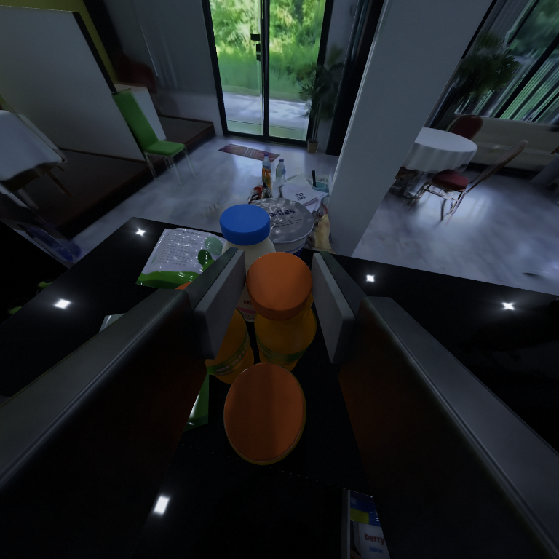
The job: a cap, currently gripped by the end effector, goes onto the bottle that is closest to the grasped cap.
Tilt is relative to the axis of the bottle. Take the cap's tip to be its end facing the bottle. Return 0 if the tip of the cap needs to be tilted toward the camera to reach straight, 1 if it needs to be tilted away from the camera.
0

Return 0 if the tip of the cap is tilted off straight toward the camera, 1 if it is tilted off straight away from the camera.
1

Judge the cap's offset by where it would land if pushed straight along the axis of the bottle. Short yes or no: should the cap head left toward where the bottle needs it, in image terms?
No

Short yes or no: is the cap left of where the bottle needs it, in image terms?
Yes

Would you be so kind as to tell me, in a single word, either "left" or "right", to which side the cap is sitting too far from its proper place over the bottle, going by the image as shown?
left

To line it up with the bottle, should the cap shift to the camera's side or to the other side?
the other side
